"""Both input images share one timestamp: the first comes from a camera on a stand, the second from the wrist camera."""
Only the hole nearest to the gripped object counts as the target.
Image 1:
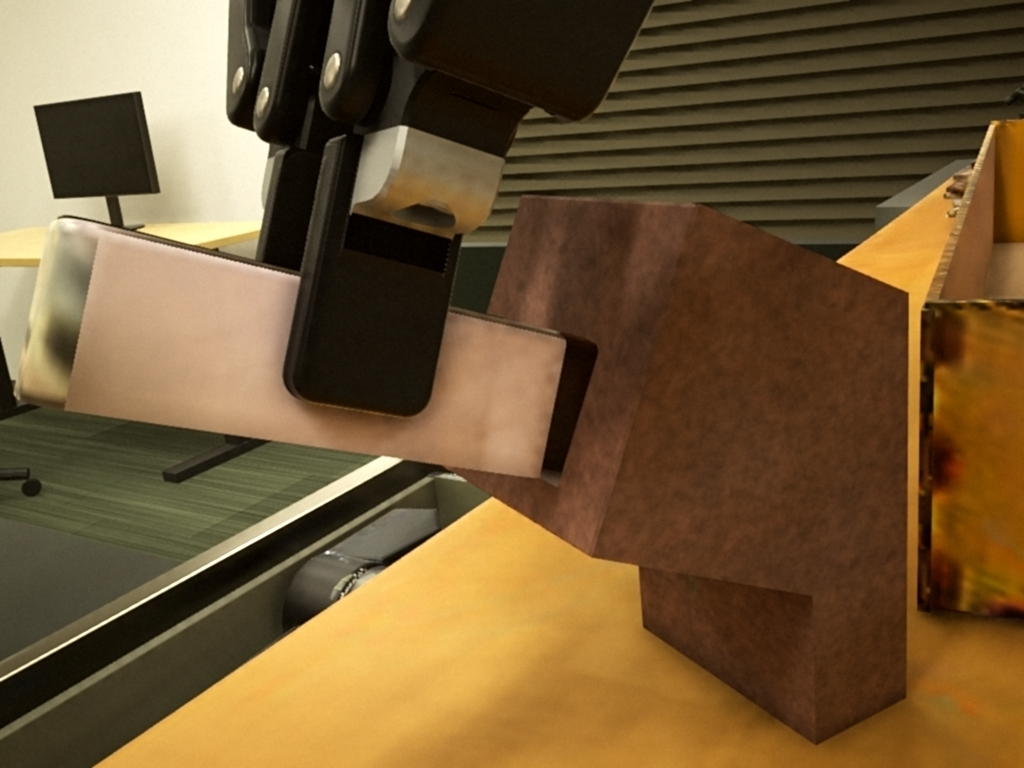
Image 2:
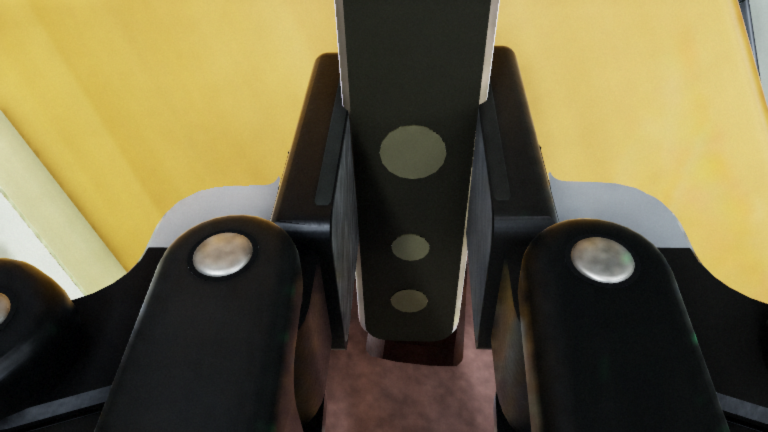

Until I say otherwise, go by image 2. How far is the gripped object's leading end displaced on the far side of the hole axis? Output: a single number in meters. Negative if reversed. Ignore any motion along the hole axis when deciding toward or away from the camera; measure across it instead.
0.0003

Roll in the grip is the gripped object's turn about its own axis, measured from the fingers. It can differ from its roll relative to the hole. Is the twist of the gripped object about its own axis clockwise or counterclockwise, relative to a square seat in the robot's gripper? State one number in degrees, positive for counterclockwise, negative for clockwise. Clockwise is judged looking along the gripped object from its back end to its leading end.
0

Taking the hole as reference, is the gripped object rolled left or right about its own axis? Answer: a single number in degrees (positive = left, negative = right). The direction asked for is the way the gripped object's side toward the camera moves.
-5

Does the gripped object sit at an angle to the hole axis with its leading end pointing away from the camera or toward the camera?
toward

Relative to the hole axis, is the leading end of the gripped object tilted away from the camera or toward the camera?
toward
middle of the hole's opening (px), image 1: [552, 404]
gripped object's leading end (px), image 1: [537, 402]
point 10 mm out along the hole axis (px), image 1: [505, 391]
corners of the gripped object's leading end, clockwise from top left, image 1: [529, 330], [574, 335], [546, 479], [503, 464]
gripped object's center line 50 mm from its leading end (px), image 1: [259, 348]
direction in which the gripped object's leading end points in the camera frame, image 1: [0.84, 0.17, 0.51]
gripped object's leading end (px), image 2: [409, 290]
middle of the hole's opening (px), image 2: [419, 305]
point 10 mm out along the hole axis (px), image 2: [421, 274]
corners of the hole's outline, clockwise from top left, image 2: [382, 251], [467, 259], [462, 369], [363, 357]
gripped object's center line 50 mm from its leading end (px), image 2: [414, 54]
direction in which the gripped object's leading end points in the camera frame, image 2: [0.02, 0.72, 0.69]
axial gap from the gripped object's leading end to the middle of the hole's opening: 0.0044 m
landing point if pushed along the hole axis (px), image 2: [408, 303]
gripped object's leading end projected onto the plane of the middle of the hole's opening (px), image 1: [558, 407]

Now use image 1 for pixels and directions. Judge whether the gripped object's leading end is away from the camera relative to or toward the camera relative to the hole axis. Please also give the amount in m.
toward, 0.0021 m

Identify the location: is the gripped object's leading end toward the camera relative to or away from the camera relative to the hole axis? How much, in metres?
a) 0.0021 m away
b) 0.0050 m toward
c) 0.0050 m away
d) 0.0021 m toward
d
